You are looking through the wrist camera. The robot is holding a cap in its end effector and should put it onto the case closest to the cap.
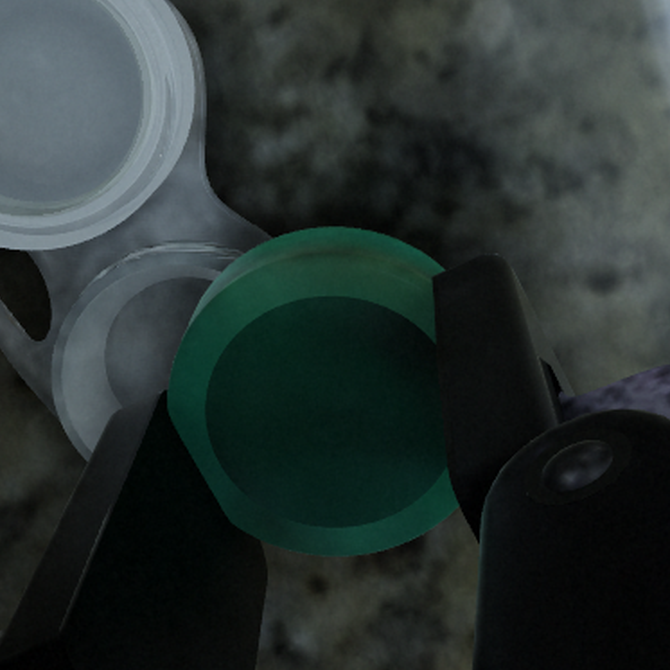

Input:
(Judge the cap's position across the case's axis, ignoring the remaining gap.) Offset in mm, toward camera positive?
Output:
5 mm

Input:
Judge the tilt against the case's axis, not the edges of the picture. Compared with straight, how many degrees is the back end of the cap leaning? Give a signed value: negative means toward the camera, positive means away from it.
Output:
+6.0°

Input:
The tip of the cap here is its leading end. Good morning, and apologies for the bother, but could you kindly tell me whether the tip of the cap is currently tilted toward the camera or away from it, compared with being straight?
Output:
Toward

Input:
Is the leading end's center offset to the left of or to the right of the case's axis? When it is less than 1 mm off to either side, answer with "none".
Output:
right

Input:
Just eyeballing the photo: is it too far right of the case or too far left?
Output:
It's too far right.
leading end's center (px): (335, 371)
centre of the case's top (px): (180, 381)
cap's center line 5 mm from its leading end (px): (334, 394)
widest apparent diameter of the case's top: 262 px
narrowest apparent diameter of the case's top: 246 px
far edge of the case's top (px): (155, 501)
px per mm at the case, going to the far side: 9.3
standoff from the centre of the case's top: 2 mm
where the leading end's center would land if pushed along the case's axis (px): (336, 363)
